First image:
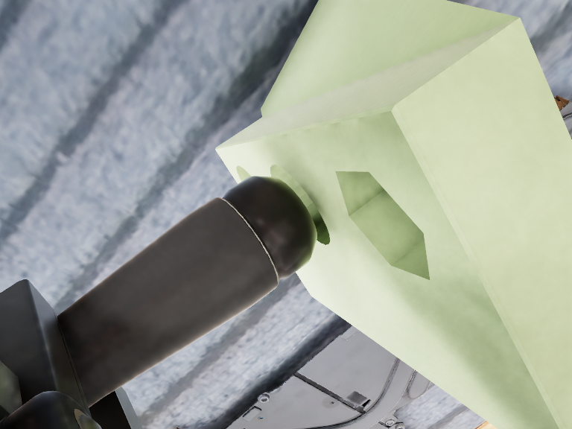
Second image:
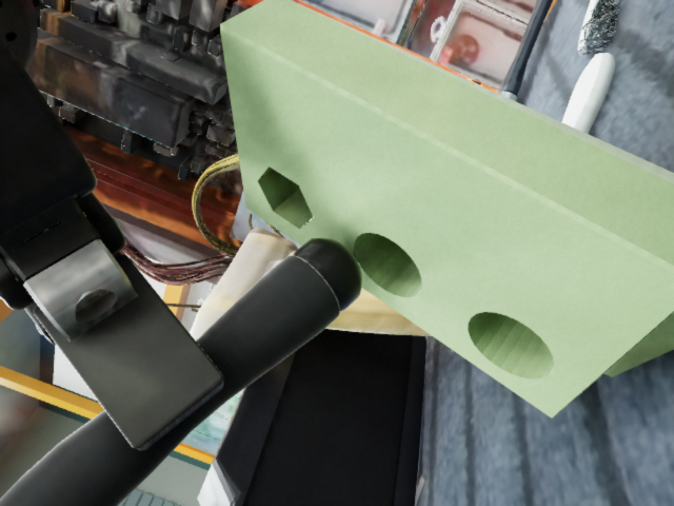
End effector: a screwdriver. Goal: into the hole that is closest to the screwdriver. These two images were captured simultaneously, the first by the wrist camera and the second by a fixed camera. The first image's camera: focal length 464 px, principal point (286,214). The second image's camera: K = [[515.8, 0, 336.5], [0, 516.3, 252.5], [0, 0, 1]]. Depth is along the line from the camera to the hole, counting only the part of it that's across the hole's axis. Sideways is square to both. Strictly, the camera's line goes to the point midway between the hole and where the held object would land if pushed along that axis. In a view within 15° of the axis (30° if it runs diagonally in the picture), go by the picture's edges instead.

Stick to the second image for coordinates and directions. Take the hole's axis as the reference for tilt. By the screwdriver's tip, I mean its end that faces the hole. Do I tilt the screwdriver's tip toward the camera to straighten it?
No.

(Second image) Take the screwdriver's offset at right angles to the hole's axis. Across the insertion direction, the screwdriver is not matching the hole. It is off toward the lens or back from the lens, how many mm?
Back from the lens, 6.5 mm.

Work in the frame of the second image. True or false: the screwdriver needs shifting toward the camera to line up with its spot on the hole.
True

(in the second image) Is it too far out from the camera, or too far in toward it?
Too far out from the camera, 6.5 mm.

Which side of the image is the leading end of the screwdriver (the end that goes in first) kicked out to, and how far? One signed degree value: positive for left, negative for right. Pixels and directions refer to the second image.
-5°

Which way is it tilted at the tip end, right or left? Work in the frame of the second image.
right

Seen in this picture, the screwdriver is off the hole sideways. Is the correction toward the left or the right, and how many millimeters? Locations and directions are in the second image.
Toward the right, 9.4 mm
